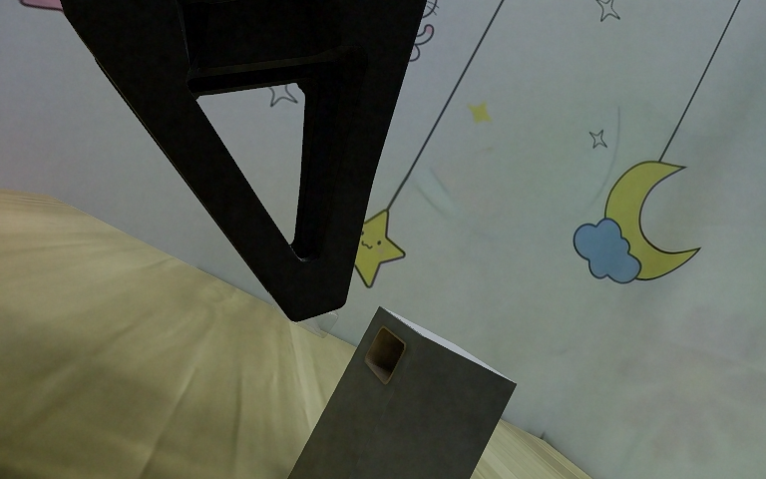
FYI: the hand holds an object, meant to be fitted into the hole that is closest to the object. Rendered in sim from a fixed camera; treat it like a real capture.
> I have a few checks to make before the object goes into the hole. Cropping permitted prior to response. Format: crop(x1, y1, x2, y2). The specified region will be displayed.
crop(280, 280, 470, 470)
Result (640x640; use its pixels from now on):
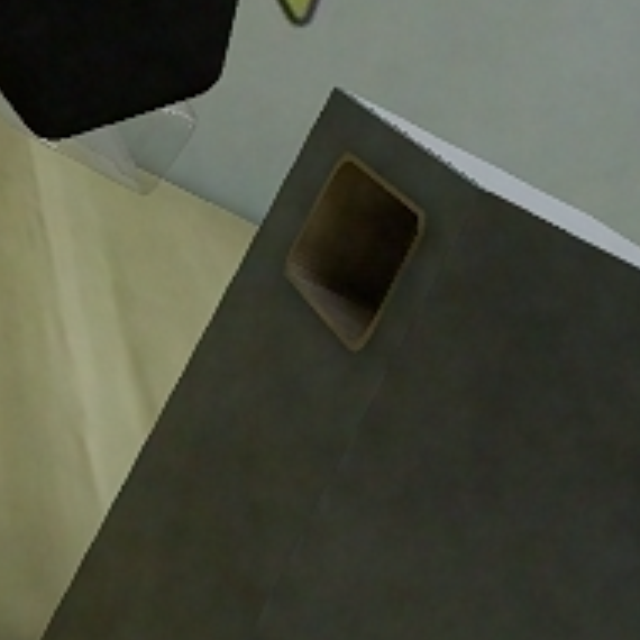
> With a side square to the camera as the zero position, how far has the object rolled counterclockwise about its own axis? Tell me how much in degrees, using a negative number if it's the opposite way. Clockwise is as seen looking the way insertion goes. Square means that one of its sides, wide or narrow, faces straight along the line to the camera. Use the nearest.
-13.7
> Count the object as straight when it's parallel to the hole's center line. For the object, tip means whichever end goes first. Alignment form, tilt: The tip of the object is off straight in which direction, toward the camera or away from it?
The tip is off straight by 7.3° away from the camera.
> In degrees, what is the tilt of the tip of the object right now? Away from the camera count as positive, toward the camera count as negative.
+7.3°
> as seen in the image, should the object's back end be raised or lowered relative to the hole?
it should be lowered.
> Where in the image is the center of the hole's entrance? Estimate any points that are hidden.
(350, 245)
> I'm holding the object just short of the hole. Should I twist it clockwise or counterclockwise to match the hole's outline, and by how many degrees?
Counterclockwise, 7.8 degrees.
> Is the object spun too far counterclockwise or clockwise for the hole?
Clockwise
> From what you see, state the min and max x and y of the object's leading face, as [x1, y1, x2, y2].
[102, 44, 203, 204]
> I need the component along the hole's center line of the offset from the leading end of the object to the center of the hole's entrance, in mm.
21.0
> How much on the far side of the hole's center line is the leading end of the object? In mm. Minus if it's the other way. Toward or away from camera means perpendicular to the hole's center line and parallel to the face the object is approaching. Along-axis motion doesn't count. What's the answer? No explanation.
-0.4
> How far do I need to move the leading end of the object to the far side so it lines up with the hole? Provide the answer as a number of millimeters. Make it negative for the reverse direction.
0.4
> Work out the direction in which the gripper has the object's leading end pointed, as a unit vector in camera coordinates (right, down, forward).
[0.75, 0.51, 0.42]
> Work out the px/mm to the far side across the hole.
4.9
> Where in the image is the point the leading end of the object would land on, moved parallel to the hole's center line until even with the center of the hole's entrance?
(362, 223)
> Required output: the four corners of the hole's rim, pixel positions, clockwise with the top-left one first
(344, 155), (424, 220), (357, 349), (285, 266)
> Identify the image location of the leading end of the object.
(150, 119)
